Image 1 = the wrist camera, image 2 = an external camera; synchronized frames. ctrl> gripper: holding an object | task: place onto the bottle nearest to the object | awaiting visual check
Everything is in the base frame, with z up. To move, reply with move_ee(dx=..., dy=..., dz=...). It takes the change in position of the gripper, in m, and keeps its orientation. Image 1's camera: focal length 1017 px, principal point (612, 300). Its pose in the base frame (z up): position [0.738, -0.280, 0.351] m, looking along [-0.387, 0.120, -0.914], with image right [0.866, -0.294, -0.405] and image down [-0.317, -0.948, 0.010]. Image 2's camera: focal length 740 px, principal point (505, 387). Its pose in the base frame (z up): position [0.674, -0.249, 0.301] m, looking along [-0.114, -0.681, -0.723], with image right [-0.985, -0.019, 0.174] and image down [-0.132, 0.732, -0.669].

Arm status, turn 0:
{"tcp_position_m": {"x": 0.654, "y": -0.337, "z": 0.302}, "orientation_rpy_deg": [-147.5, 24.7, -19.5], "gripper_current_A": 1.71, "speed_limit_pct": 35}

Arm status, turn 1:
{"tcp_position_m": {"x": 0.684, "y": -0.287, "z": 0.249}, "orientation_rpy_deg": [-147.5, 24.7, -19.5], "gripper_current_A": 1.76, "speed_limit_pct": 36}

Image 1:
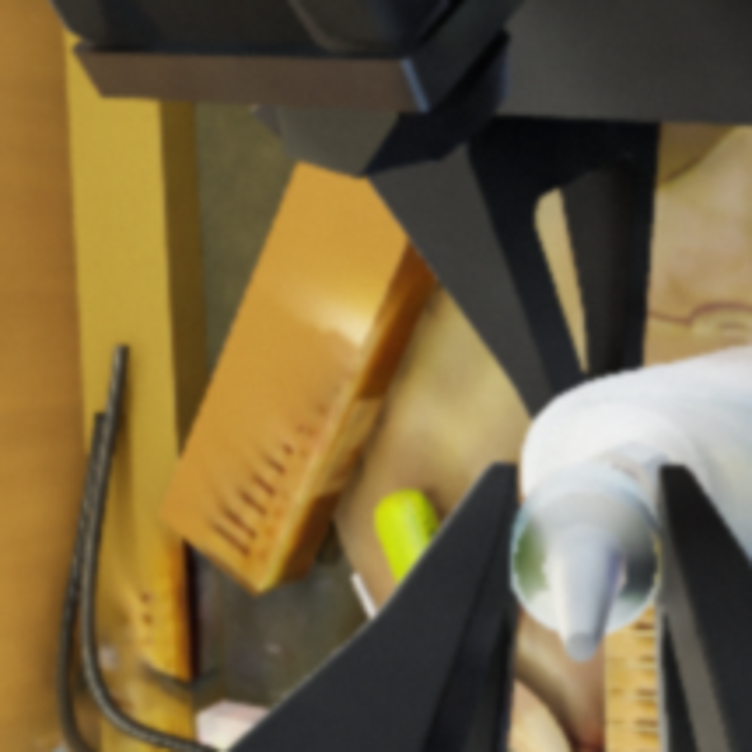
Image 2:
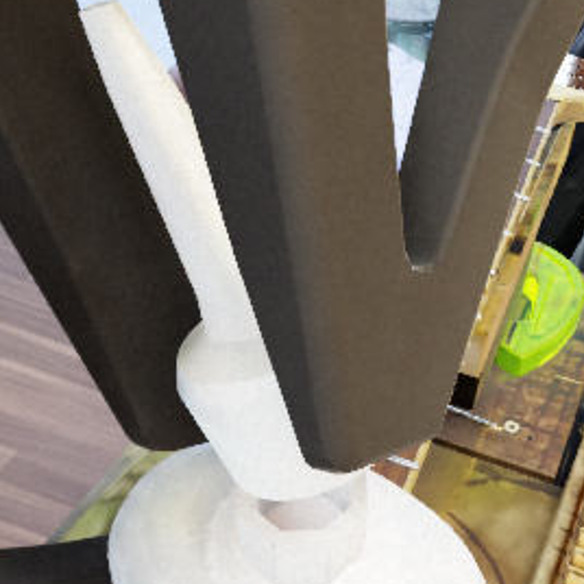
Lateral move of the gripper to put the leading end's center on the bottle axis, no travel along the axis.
move_ee(dx=0.001, dy=0.002, dz=0.000)
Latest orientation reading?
[-147.5, 24.7, -19.5]
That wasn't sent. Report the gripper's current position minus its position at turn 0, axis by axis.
{"x": 0.030, "y": 0.050, "z": -0.053}
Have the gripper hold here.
move_ee(dx=0.000, dy=0.000, dz=0.000)
